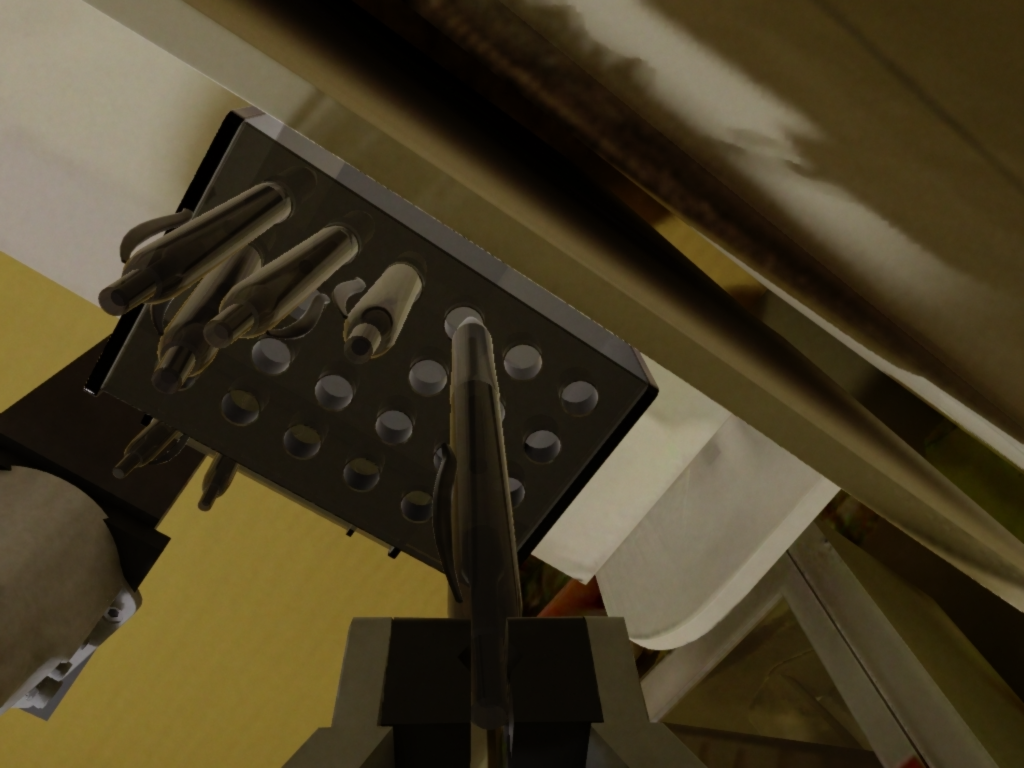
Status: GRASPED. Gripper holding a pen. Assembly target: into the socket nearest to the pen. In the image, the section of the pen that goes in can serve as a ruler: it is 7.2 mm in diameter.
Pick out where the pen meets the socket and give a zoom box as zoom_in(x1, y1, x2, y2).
zoom_in(410, 270, 520, 380)
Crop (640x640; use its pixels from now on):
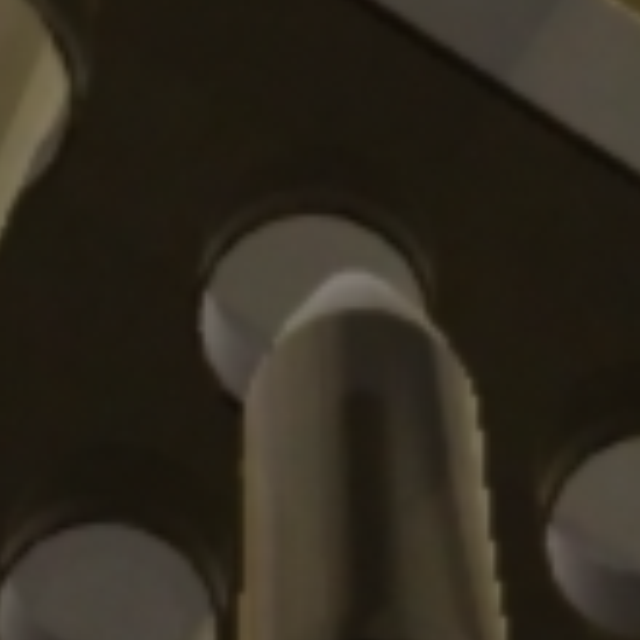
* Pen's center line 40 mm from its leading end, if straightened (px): (350, 594)
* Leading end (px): (354, 301)
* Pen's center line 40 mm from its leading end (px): (370, 617)
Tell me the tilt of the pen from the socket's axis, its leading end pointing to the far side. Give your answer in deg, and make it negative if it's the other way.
-1.3
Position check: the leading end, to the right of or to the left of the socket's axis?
Right
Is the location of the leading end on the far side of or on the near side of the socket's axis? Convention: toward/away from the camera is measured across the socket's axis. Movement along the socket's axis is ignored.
Near side
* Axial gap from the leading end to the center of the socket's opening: 2 mm
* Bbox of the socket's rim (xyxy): [201, 216, 425, 430]
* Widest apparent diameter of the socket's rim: 225 px
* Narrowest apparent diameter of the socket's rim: 211 px
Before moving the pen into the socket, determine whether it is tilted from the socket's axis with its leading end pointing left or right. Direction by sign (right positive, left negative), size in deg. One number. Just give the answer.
-1.2
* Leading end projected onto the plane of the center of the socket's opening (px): (355, 290)
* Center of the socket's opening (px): (313, 324)
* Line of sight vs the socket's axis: 17.4°
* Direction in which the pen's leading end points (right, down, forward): [-0.06, -0.39, 0.92]
